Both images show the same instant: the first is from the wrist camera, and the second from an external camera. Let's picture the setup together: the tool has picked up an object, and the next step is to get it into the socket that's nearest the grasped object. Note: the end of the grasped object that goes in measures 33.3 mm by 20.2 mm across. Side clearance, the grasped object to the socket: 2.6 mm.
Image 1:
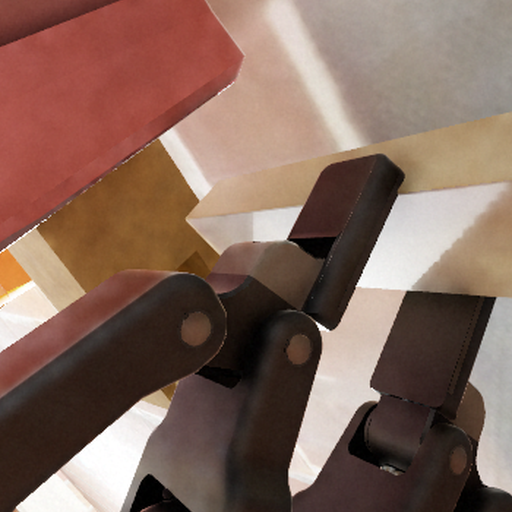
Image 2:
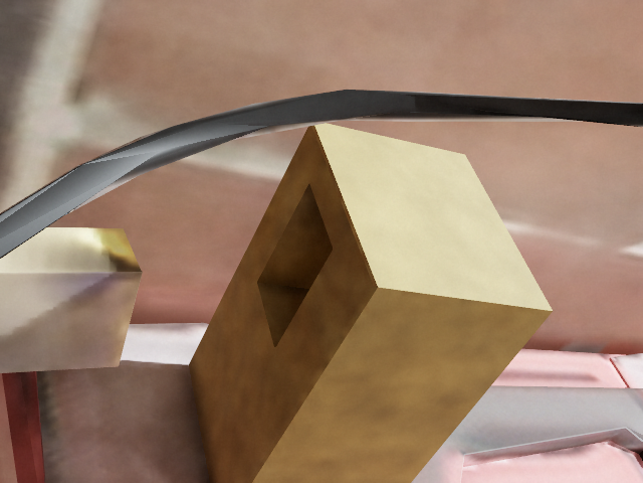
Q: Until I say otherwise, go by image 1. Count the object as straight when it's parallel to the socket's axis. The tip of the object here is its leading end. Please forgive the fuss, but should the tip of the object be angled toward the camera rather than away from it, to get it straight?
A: Yes
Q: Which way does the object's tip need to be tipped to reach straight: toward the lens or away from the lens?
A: Toward the lens, by 7°.
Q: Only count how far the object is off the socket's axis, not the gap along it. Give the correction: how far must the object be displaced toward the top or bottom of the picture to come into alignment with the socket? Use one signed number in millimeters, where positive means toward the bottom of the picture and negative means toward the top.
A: +29 mm
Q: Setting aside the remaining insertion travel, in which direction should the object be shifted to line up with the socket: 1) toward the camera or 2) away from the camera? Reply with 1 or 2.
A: 2
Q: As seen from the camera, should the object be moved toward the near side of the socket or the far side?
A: far
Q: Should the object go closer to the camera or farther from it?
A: Farther
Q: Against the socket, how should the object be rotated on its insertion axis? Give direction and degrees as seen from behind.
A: Clockwise 9°
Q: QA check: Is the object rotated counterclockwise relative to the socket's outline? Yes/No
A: Yes
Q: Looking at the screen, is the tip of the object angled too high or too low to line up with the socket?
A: Too high
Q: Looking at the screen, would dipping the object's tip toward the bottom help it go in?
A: Yes
